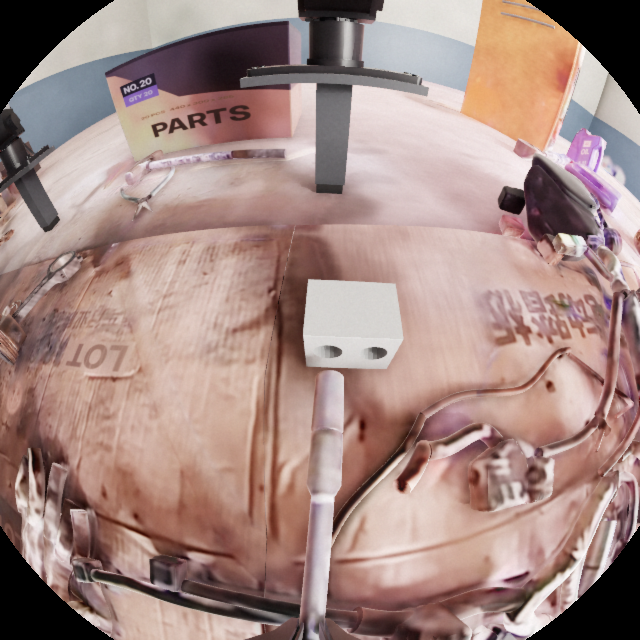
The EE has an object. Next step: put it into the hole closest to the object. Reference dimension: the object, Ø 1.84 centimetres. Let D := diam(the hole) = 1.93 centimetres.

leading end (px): (329, 377)
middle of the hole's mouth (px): (327, 352)
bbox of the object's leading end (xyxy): [315, 369, 344, 384]
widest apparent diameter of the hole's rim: 29 px
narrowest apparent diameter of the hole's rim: 13 px
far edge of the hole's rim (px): (327, 358)
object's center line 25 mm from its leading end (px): (328, 412)
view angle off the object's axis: 58°
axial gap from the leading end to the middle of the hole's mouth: 16.0 mm
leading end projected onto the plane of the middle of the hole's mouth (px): (330, 355)
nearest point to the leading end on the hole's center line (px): (326, 374)

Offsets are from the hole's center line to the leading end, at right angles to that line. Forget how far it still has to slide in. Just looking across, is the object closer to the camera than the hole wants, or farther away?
farther away

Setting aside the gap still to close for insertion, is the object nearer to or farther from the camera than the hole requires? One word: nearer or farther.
farther

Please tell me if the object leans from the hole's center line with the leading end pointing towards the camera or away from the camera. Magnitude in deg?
11° away
